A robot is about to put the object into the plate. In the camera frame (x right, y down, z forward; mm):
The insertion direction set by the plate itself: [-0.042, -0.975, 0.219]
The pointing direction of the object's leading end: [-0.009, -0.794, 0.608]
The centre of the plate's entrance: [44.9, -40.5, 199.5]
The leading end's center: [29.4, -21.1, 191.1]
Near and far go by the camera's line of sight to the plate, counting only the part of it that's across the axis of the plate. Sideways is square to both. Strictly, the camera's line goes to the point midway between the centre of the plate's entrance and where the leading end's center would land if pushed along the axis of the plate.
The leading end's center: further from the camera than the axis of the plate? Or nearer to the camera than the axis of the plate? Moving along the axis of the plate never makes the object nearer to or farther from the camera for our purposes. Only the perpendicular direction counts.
Nearer
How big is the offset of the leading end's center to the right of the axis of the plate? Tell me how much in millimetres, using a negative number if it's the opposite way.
-15
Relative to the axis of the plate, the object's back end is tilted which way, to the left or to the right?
Right
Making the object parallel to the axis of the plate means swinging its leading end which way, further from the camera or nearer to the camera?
Nearer
